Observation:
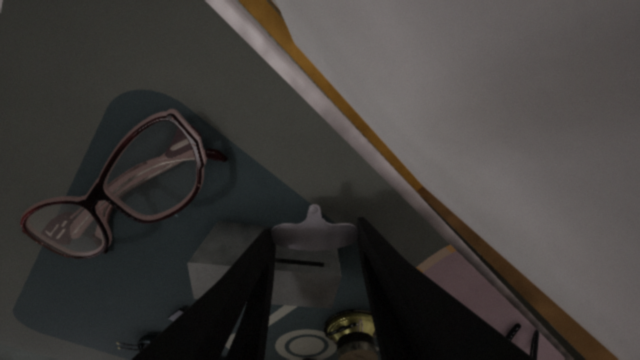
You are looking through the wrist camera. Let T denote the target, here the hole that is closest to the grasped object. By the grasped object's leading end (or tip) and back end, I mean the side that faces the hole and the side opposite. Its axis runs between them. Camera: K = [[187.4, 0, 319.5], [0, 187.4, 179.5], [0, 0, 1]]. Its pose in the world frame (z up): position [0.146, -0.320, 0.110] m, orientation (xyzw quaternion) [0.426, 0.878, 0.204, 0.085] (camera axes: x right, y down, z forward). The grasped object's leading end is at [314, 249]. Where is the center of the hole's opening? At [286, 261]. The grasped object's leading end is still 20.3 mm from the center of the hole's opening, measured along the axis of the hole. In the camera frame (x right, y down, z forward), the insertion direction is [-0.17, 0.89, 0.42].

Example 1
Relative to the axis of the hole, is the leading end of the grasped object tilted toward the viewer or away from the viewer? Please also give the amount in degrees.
away, 0.3 degrees
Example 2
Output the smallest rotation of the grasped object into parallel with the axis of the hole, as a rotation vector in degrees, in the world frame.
[0, 0, -9]
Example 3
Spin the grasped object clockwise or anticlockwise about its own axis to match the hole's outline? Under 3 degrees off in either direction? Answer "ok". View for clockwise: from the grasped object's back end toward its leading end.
ok
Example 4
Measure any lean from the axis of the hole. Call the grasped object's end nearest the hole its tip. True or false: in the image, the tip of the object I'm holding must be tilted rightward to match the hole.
False
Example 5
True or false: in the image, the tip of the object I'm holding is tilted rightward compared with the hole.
True
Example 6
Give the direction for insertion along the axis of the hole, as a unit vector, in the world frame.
[0.87, 0.48, 0.00]
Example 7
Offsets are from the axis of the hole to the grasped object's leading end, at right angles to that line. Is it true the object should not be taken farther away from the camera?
No
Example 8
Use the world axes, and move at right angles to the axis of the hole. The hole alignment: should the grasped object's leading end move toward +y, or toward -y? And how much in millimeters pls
-y, 12 mm
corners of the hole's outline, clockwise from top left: [248, 255], [323, 262], [324, 266], [247, 259]
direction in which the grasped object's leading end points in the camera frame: [-0.02, 0.90, 0.43]
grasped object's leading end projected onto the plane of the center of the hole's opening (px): [308, 276]
